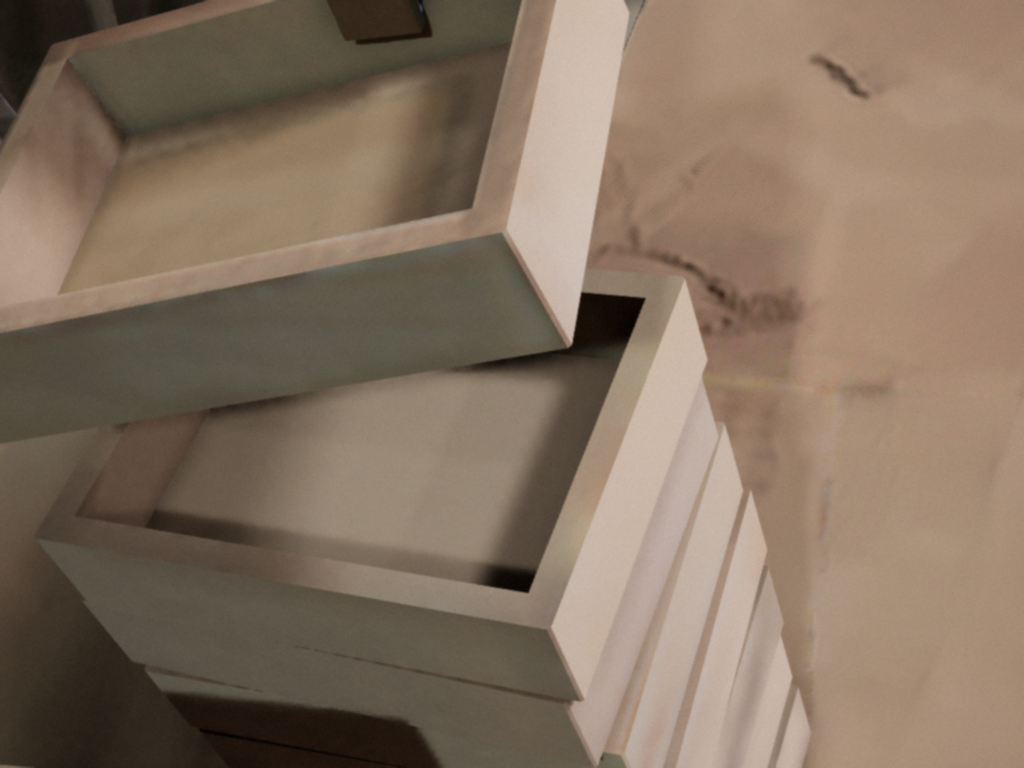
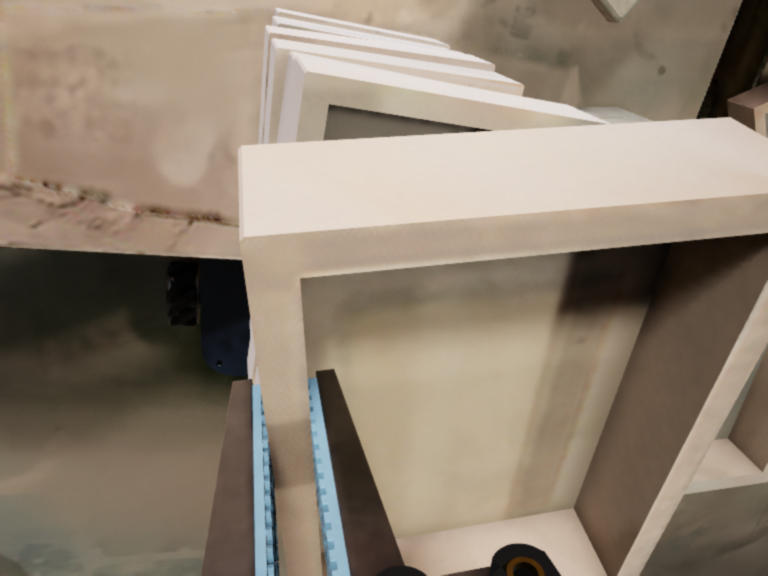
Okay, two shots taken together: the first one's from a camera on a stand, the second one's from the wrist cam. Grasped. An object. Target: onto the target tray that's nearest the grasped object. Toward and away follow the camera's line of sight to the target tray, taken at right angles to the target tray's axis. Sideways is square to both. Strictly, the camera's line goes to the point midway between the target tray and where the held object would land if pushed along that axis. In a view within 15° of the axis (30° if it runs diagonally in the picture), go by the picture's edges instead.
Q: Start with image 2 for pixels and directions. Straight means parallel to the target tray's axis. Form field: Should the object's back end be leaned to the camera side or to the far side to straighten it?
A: The back end should be leaned 7° to the camera side.

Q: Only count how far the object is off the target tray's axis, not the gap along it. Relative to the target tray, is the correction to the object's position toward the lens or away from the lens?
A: Away from the lens

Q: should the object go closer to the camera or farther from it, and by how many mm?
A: farther from the camera, 11.9 mm

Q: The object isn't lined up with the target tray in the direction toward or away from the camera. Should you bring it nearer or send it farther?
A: Farther

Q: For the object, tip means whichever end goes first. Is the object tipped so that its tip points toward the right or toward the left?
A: Its tip points toward the right.

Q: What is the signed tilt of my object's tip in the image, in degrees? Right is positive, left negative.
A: 5°

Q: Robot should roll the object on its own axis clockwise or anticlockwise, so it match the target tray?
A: clockwise

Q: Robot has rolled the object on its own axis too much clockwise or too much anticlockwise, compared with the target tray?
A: anticlockwise
